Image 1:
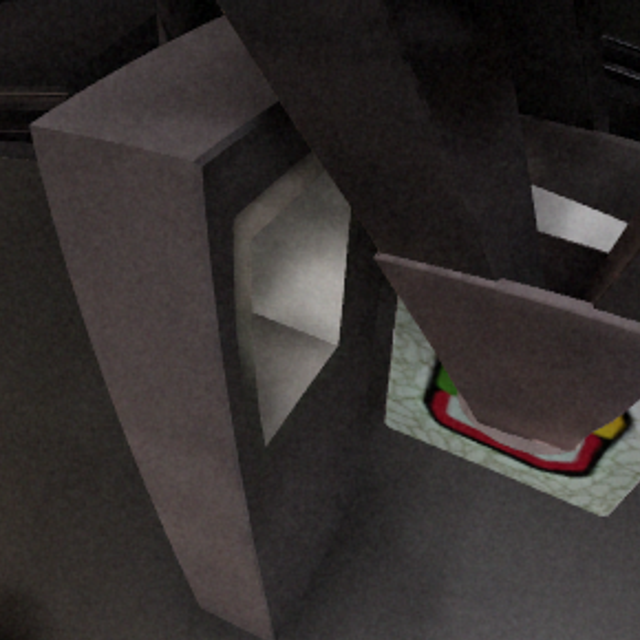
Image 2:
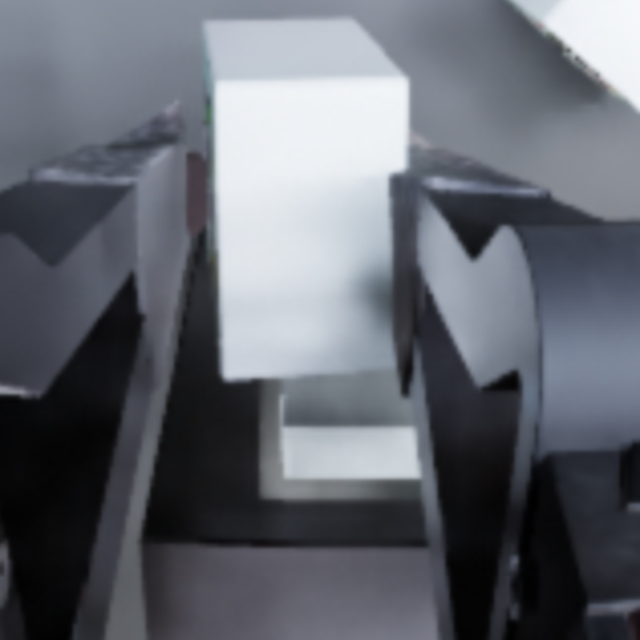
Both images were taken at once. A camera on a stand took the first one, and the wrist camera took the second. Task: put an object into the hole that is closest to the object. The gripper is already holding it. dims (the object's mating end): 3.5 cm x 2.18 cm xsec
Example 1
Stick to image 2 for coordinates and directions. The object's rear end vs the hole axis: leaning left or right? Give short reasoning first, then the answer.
Leading end at (293, 314)
30 mm back along its center line: (293, 94)
If it were straight, that would be at (300, 95)
The difference has a component of 7.1 px left
At about 8.2 px/mm, that's 7.1 / 8.2 = 0.9 mm
Its rear end leans asin(0.9 / 30) = 2° that way, so its leading end points right
So: left
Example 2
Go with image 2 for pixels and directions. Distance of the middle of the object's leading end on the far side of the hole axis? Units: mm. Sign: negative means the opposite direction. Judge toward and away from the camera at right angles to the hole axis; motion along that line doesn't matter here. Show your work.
Image 2: leading end at (293, 314), hole at (367, 401)
Image 1: leading end at (421, 301), hole at (303, 304)
Let g be the gap along the axis, d the offset away from image 2's camera, and s the offset to the right in image 2
s ≈ -10.3 mm
In image 2 it looks 10.9 mm out along the axis: 0.85 g + 0.52 d + 0.02 s = 10.9
In image 1 it looks -6.3 mm across the axis (down is positive): 0.71 d + 0.7 s = -6.3
Solving: g = 12.3 mm, d = 1.3 mm
So: +1.3
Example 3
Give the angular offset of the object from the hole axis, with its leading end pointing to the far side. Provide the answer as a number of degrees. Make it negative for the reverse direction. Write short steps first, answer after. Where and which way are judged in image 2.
Leading end at (293, 314)
30 mm back along its center line: (293, 94)
If it were straight, that would be at (300, 95)
The difference has a component of 0.2 px to the far side
At about 2.19 px/mm, that's 0.2 / 2.19 = 0.1 mm
Its rear end leans asin(0.1 / 30) = 0° that way
So: 0
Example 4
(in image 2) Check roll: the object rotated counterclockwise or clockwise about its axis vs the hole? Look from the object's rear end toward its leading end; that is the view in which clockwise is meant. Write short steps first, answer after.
Across its leading end, its midline runs from (214, 318) to (371, 309)
Matched to the hole, that would run from (214, 314) to (372, 313)
So it's rolled about 7° counterclockwise
So: counterclockwise
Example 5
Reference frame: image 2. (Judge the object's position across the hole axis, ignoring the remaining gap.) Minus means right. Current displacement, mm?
10.3 mm
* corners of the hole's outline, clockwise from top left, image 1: (246, 243), (357, 143), (339, 343), (263, 450)
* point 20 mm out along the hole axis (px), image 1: (447, 362)
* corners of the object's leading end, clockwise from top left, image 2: (208, 264), (349, 257), (398, 374), (222, 385)
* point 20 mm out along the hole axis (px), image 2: (375, 269)
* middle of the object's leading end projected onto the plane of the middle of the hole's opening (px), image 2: (291, 393)
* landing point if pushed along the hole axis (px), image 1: (341, 271)
